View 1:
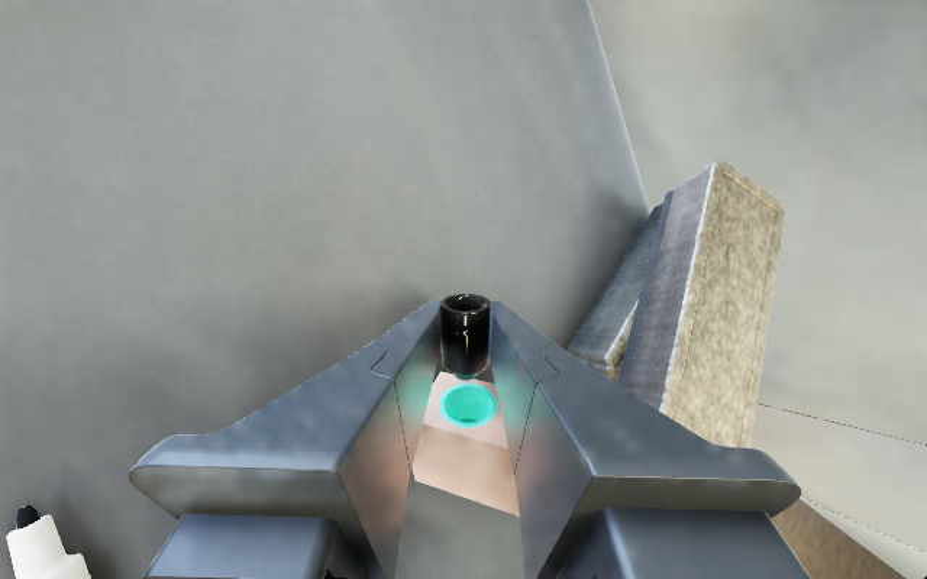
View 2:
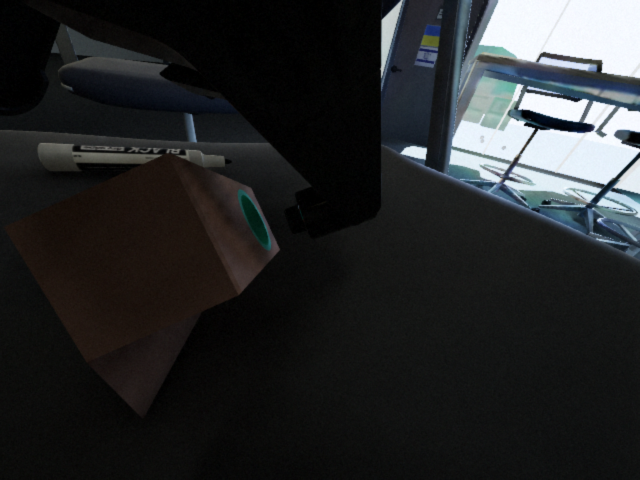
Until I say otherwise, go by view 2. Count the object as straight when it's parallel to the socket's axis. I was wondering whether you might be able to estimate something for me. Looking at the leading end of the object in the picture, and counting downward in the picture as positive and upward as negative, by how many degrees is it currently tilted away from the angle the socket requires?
-4°
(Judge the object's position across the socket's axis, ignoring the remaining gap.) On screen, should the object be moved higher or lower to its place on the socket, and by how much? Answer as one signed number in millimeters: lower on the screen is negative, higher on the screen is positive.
+5.2 mm
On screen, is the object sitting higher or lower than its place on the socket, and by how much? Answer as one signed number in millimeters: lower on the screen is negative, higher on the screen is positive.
-5.2 mm
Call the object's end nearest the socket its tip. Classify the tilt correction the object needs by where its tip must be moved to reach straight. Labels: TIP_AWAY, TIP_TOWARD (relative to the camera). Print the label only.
TIP_AWAY
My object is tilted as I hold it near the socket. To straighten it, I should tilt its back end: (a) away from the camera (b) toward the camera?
b
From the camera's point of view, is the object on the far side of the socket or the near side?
The far side
